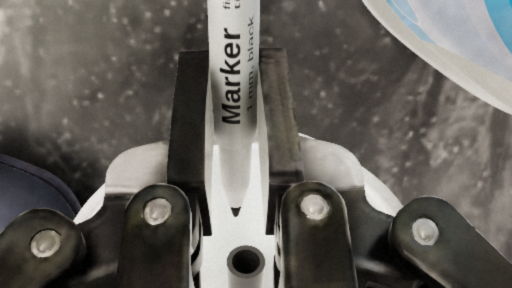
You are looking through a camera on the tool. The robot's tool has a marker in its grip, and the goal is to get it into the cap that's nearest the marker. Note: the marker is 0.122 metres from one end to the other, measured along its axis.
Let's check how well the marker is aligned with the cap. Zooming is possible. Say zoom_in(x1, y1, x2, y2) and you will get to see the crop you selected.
zoom_in(180, 108, 360, 288)
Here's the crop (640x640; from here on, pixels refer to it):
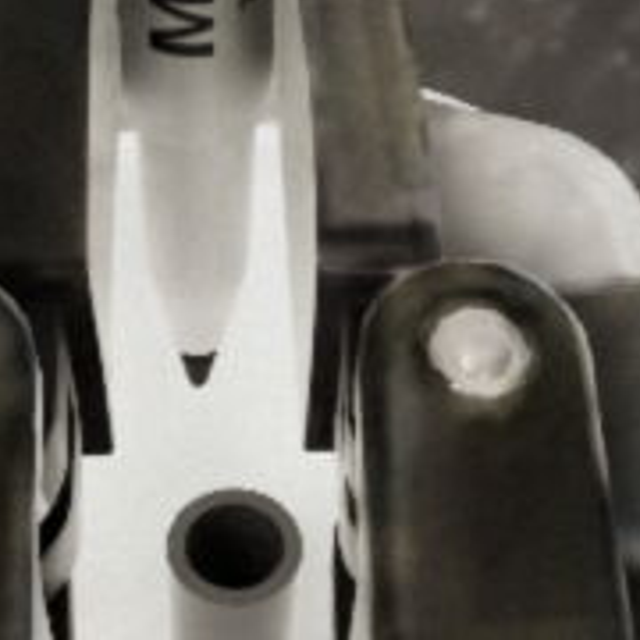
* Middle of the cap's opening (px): (234, 546)
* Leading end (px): (198, 383)
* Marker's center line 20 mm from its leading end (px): (196, 229)
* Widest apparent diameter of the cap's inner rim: 100 px
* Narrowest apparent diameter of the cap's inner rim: 86 px
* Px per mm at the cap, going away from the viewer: 9.2
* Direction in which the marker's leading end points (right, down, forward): [-0.02, 0.68, 0.74]
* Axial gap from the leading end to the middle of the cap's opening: 28 mm
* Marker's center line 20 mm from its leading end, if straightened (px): (199, 225)
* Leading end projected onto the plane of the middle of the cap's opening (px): (197, 565)
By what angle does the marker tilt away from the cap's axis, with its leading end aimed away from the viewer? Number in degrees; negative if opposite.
1
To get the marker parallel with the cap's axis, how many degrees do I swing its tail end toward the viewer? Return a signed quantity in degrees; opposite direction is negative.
-1
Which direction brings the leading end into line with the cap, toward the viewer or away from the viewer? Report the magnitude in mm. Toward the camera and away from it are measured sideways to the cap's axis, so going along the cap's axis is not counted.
2 mm away
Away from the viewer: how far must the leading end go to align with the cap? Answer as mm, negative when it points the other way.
2
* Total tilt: 1°
